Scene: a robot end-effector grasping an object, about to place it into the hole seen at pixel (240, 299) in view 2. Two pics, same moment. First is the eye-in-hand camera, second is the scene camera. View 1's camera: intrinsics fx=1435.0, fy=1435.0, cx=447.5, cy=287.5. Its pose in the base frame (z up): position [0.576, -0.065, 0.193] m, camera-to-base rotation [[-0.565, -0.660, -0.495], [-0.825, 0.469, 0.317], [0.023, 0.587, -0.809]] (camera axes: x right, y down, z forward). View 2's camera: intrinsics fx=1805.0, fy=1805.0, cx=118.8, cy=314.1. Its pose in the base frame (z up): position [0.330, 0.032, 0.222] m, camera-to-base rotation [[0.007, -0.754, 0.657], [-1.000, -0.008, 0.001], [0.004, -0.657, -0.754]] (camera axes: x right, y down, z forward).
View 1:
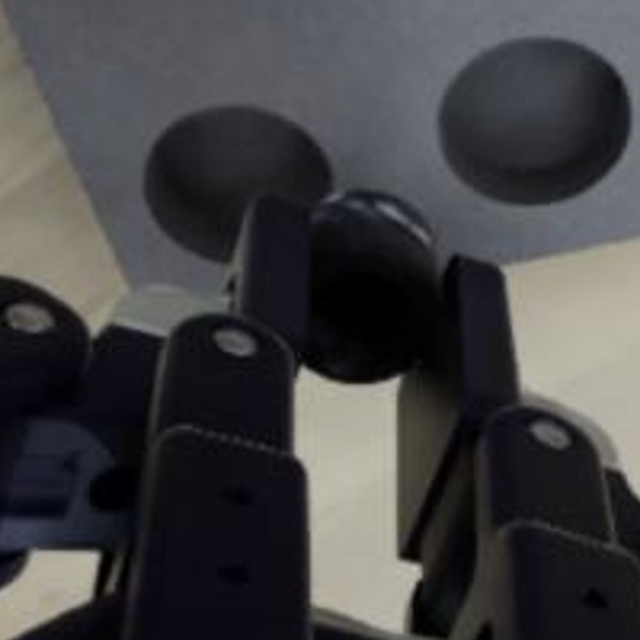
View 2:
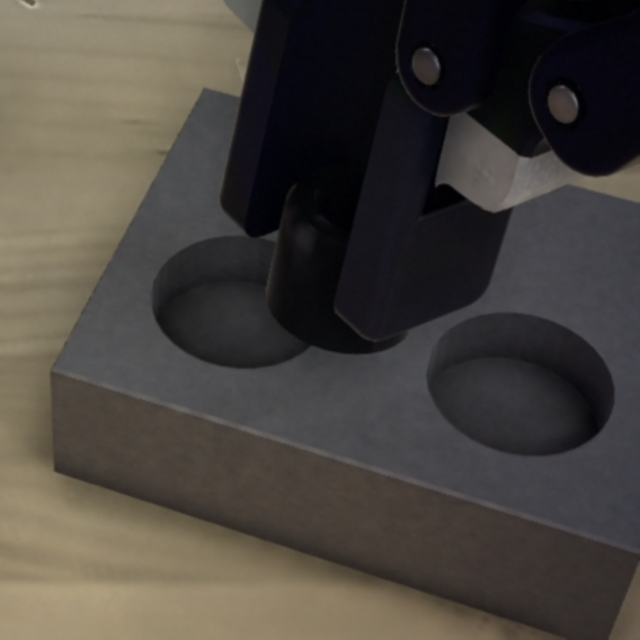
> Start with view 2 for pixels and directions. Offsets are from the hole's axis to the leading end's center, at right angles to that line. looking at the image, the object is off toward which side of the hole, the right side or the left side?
the right side
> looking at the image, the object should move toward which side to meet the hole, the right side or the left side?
the left side
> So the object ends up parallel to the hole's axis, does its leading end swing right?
yes
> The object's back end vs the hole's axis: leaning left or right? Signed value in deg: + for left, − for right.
-5
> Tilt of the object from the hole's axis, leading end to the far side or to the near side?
near side
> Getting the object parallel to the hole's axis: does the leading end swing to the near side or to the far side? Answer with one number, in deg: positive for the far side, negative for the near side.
+8
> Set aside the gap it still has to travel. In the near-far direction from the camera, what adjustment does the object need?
Move it farther from the camera.
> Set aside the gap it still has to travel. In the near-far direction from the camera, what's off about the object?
It's too near the camera.
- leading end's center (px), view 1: (361, 260)
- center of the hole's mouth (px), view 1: (238, 188)
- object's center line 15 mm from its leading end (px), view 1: (359, 313)
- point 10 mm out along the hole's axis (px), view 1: (231, 229)
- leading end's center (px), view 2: (340, 303)
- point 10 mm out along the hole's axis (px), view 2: (244, 253)
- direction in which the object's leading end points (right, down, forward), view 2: [-0.11, 0.74, 0.66]
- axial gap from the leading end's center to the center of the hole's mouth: 13 mm
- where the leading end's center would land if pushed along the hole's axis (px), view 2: (331, 365)
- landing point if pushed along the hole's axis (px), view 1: (364, 206)
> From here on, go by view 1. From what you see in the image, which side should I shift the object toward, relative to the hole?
The left
